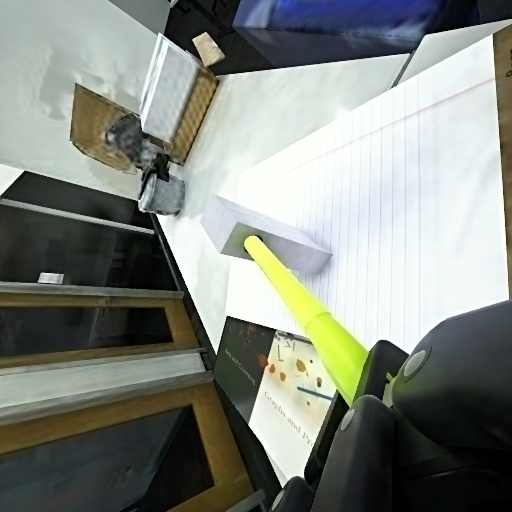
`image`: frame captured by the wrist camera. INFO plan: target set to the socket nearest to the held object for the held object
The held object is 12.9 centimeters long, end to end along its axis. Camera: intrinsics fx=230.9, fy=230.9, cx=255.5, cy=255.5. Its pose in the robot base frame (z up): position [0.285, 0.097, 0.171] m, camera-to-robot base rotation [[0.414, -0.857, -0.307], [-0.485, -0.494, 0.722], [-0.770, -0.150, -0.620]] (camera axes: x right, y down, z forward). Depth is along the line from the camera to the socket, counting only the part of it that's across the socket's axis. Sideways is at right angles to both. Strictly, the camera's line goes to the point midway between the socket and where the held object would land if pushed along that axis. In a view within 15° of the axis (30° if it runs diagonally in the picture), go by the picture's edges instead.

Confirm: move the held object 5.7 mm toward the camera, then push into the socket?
Not yet. That move goes the wrong way. Tilt the held object's back end 8° away from the camera, pivoting on its leading end. Shift the held object 5.7 mm away from the camera. Then push it straight in.
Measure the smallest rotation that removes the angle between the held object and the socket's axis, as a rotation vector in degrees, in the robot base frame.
[8, -1, -4]
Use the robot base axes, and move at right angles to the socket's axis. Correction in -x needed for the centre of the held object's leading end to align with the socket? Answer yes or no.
yes
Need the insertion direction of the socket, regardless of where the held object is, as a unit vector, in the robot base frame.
[0.08, 1.00, 0.00]
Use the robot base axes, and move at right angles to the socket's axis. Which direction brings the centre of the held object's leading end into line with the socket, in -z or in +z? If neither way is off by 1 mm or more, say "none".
-z
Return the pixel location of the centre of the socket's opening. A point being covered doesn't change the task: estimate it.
(253, 244)
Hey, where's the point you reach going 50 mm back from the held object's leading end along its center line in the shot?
(287, 286)
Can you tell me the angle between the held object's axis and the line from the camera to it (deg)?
34°
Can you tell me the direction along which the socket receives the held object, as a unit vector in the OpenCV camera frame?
[-0.45, -0.56, 0.69]
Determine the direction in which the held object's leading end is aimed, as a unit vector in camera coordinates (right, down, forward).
[-0.37, -0.48, 0.79]
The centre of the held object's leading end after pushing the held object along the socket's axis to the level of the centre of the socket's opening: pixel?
(249, 240)
